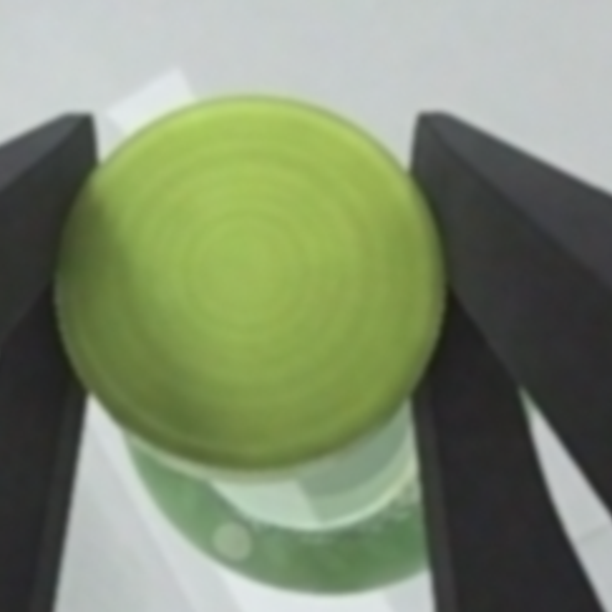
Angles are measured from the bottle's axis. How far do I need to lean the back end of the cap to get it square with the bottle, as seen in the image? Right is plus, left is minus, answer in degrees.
-5°
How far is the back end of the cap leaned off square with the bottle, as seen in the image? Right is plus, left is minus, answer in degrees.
5°
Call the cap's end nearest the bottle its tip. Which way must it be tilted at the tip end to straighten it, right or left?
right
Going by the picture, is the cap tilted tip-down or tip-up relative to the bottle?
tip-down
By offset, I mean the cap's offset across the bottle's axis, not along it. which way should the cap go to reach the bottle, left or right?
right
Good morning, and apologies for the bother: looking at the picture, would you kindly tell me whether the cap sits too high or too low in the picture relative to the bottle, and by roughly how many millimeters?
Too high, by 10.2 mm
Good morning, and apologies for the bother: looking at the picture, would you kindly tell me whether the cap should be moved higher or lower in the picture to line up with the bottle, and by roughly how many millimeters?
Lower, by 10.2 mm
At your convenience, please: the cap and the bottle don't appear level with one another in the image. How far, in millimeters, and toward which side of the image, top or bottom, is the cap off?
Toward the top, 10.2 mm
